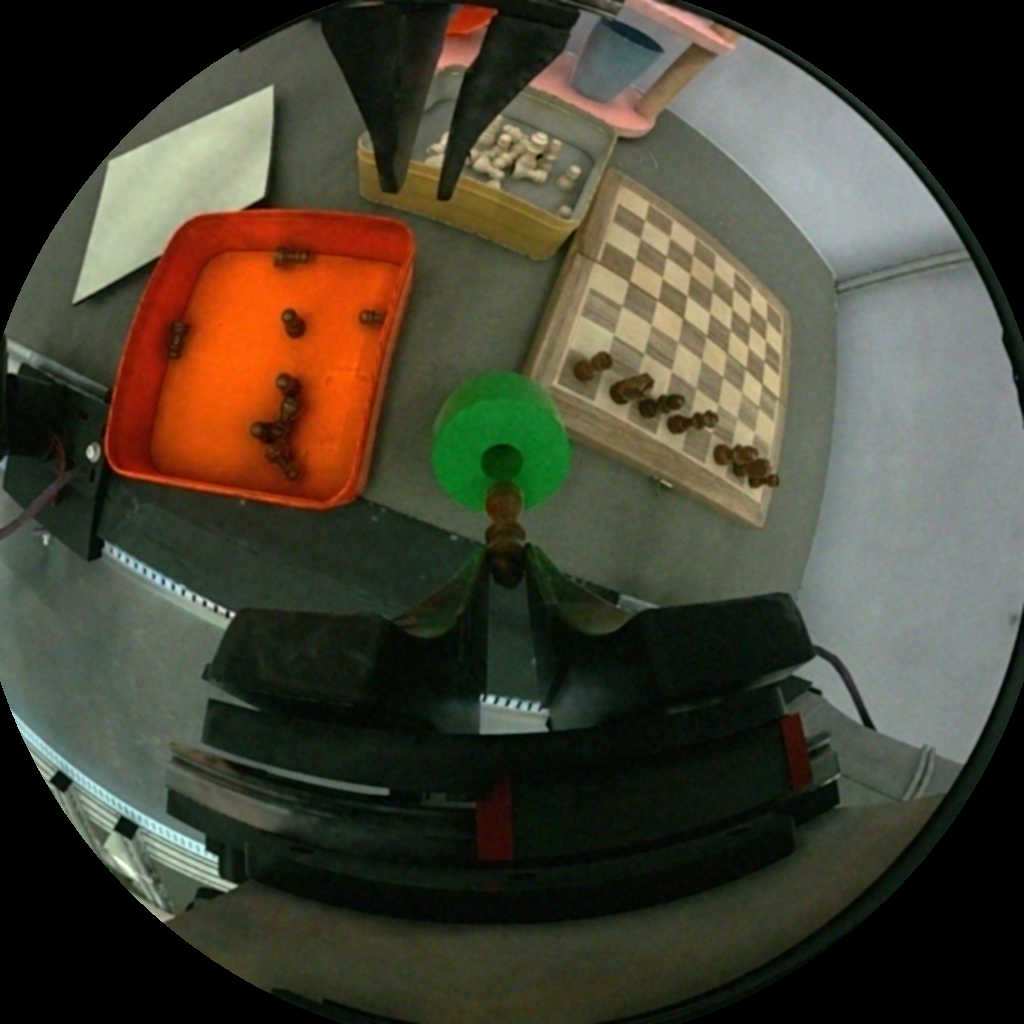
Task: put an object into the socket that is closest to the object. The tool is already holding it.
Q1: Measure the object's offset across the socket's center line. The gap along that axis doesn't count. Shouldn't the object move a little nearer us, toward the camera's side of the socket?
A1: Yes

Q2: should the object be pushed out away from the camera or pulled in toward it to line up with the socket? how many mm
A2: pulled in toward the camera, 8.7 mm

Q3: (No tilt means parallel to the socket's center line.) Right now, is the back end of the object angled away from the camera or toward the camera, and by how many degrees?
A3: Toward the camera, 4 degrees
